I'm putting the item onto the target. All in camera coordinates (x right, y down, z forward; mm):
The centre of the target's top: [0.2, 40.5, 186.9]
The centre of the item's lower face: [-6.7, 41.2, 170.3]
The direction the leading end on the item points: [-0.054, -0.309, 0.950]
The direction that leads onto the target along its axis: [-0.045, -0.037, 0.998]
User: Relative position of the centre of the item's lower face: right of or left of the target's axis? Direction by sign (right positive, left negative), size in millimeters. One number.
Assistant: -8
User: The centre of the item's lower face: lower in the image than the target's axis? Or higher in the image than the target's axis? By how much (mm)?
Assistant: 0 mm
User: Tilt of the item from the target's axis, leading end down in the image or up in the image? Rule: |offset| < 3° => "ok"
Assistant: up
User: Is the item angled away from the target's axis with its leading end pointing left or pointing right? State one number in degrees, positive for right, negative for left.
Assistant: -1
